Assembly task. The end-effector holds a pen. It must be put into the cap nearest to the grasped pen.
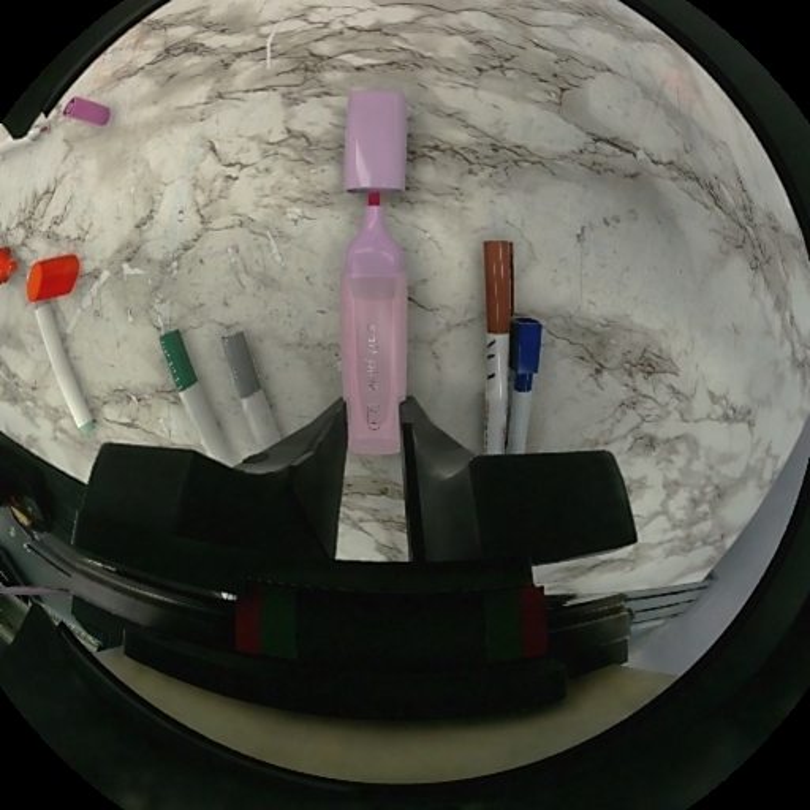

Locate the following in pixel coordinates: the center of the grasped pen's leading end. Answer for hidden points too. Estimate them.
[374, 191]
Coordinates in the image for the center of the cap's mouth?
[374, 190]
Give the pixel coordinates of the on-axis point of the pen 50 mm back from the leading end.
[373, 322]
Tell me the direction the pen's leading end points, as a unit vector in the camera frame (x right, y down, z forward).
[0.02, -0.88, -0.47]
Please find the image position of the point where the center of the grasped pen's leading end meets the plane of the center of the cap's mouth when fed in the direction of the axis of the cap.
[374, 185]
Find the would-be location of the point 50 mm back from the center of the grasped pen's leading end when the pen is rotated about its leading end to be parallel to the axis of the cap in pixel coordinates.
[372, 322]
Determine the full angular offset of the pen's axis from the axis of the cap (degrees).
1 degree
